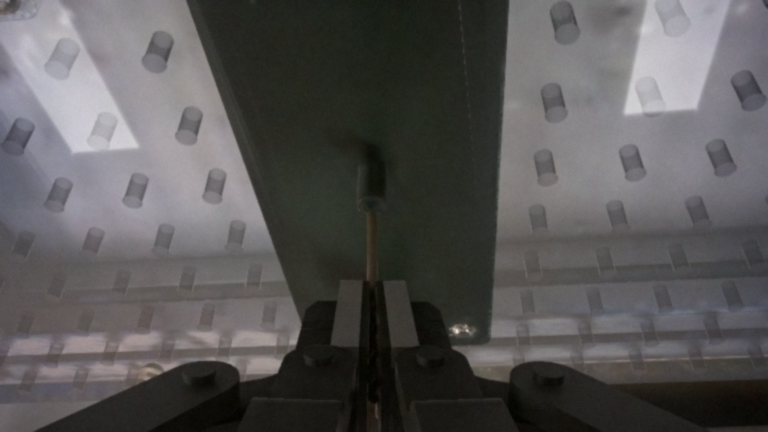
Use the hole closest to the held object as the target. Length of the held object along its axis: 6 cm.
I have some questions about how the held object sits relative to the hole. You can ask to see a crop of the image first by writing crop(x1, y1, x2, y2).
crop(310, 170, 460, 320)
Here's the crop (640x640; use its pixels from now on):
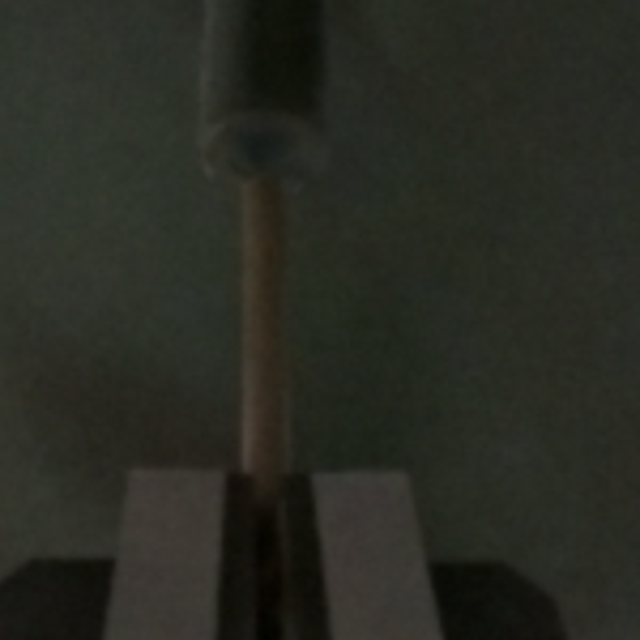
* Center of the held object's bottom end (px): x=264, y=188
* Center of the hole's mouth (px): x=263, y=157
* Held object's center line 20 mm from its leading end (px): x=265, y=403
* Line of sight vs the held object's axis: 37.0°
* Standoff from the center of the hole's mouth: 2.6 mm
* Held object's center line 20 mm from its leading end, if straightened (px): x=256, y=457
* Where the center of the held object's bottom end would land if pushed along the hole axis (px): x=265, y=156

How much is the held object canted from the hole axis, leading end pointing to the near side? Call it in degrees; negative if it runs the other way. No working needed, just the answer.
-13.0

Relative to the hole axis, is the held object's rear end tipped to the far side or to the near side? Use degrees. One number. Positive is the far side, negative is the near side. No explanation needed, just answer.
-13.0

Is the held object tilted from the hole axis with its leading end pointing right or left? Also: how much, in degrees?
1.2° left

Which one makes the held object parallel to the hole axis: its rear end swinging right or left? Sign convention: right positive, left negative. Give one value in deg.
-1.2

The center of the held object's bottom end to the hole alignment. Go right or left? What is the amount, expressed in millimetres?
0.1 mm left
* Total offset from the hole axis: 0.2 mm
